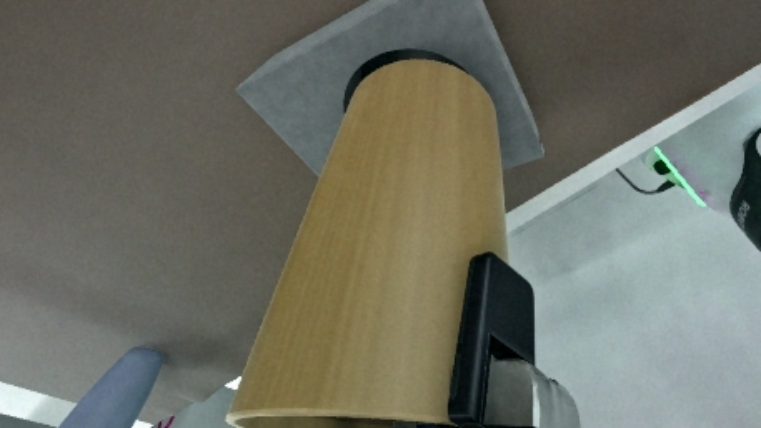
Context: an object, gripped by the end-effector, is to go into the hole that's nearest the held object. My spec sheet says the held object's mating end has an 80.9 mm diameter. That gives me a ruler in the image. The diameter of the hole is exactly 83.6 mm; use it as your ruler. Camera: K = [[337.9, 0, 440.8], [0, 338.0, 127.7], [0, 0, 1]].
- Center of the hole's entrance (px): (414, 117)
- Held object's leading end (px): (423, 120)
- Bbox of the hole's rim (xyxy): [343, 48, 486, 171]
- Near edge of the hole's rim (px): (427, 50)
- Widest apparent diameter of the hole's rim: 145 px
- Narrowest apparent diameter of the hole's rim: 121 px
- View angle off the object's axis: 41.7 degrees
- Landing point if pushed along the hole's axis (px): (424, 113)
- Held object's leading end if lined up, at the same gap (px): (413, 123)

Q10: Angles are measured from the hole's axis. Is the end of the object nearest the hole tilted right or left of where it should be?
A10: left

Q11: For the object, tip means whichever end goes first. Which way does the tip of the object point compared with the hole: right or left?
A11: Left

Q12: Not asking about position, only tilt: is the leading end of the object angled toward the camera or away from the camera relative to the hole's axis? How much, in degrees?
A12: Toward, 7.5 degrees

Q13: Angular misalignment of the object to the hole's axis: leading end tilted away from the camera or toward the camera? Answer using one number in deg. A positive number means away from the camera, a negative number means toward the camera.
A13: -7.5

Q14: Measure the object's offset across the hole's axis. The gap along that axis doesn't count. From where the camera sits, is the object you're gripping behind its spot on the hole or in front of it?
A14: In front

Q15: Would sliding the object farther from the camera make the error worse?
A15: No
